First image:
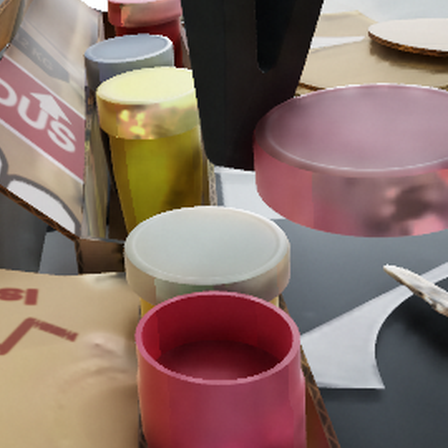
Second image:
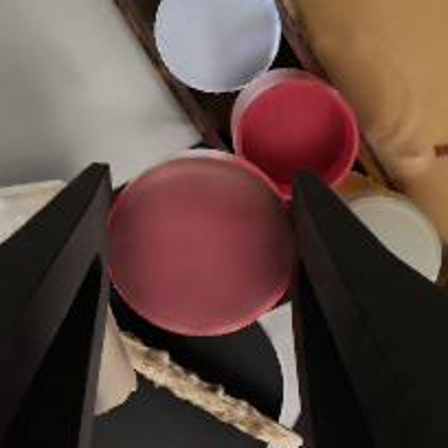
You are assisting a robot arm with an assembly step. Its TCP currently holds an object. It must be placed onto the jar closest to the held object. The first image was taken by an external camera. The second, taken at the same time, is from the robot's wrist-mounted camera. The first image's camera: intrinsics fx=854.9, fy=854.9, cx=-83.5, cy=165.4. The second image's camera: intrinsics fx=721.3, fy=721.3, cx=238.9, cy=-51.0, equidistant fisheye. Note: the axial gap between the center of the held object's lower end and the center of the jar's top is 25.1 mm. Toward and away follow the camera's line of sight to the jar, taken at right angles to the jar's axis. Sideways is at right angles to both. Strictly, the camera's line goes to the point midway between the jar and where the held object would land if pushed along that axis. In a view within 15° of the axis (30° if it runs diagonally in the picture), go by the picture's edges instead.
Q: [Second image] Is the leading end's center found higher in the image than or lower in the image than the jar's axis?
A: lower
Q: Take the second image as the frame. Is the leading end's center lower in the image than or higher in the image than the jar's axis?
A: lower
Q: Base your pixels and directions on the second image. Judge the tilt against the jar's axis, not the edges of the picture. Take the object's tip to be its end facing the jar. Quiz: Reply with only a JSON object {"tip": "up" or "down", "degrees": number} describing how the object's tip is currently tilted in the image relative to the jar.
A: {"tip": "down", "degrees": 2}
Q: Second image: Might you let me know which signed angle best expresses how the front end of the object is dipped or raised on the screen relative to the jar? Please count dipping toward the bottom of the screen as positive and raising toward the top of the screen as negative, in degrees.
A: +2°
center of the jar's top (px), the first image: (214, 334)
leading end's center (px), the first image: (370, 181)
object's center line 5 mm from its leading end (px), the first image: (370, 150)
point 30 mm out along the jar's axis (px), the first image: (202, 165)
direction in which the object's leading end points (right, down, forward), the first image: [0.22, 0.88, 0.41]
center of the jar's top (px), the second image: (298, 140)
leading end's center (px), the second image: (201, 236)
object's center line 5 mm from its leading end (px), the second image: (200, 243)
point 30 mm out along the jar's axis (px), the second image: (319, 171)
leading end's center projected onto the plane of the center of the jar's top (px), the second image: (204, 199)
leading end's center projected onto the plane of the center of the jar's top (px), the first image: (369, 328)
